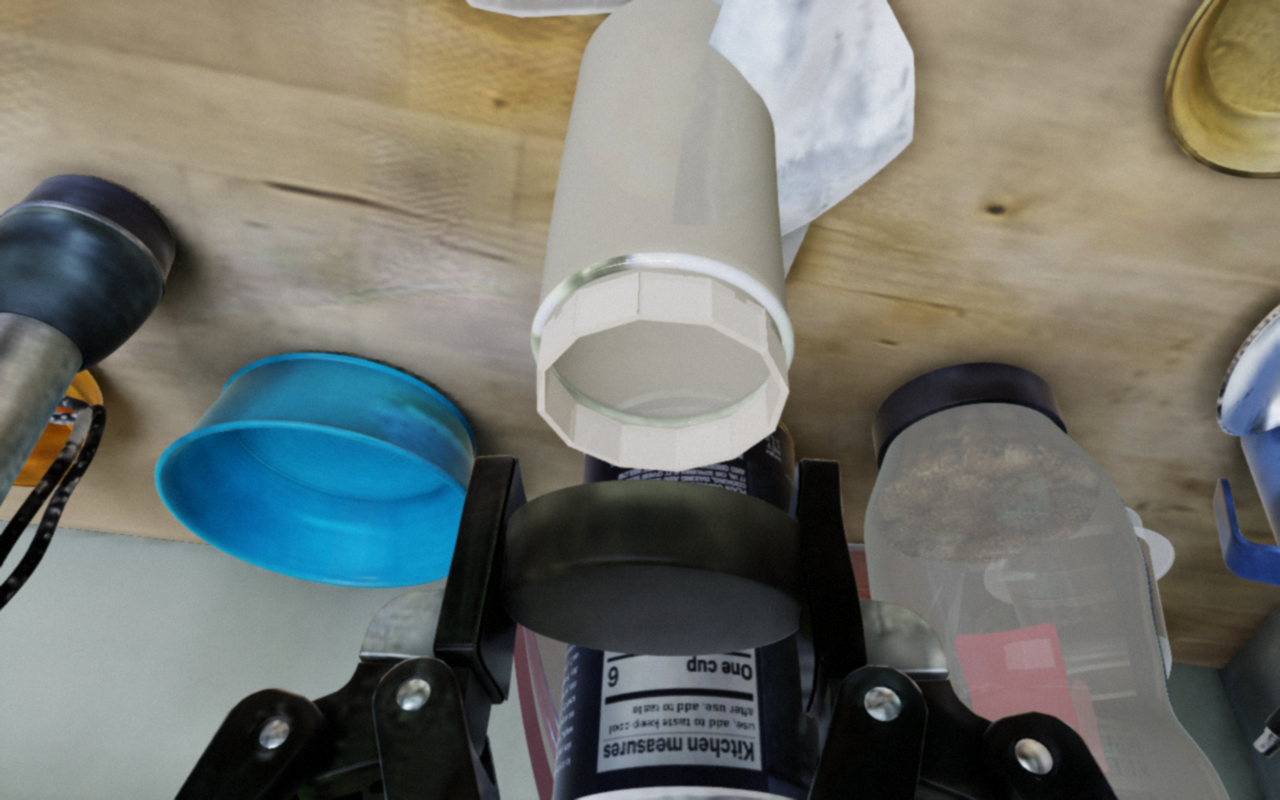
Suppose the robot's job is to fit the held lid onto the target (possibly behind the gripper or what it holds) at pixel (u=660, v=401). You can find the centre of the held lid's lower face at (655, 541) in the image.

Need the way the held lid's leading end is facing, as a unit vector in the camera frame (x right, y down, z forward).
[0.03, -0.86, 0.52]
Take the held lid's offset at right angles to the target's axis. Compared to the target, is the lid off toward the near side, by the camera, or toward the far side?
Toward the far side, 11 mm.
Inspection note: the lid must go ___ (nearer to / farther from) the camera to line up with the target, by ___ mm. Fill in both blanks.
Nearer to, 11 mm
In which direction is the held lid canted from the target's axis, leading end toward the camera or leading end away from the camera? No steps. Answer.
toward
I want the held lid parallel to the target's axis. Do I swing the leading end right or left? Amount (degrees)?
0 deg
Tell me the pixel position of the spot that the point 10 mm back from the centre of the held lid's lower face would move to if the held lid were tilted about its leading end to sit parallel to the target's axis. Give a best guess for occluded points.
(653, 594)
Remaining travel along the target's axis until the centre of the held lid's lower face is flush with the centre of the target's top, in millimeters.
22 mm
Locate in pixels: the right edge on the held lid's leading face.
(803, 545)
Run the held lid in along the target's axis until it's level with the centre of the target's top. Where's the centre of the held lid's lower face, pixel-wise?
(657, 439)
